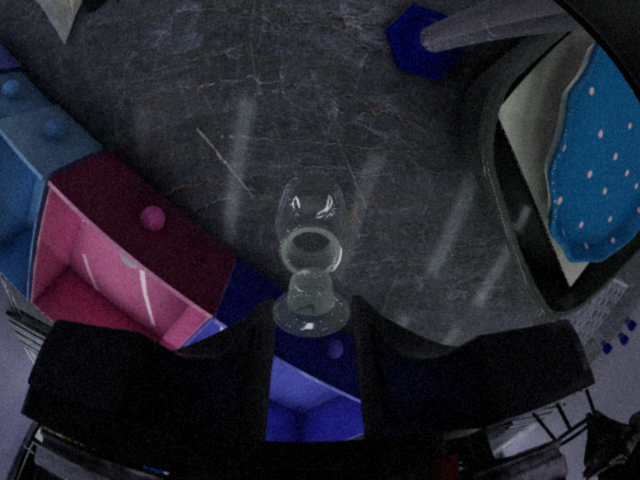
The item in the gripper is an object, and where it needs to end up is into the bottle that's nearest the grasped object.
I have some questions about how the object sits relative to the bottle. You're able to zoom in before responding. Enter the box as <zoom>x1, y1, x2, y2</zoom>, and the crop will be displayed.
<zoom>230, 210, 360, 340</zoom>
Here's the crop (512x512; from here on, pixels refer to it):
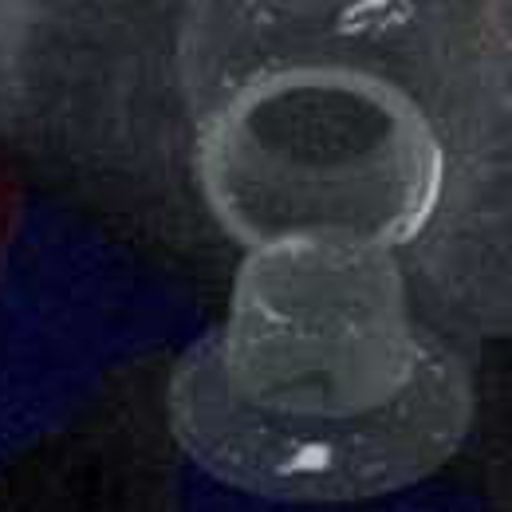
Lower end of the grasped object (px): (319, 283)
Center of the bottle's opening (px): (319, 171)
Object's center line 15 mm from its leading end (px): (319, 367)
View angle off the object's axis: 47°
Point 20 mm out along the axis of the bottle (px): (316, 259)
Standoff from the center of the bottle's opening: 4.2 mm
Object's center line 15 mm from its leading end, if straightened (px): (317, 354)
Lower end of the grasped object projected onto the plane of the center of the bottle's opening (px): (319, 265)

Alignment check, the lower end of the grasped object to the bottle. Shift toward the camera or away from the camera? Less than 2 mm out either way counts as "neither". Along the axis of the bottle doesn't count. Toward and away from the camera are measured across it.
Toward

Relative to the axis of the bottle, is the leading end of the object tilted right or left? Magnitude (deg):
1° left

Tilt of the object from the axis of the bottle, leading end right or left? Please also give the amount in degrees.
1° left

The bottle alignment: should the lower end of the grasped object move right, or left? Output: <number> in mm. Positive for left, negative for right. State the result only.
0.3

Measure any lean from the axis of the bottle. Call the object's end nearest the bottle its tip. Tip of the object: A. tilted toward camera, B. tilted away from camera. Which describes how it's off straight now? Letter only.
A

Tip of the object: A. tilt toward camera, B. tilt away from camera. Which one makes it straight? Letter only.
B
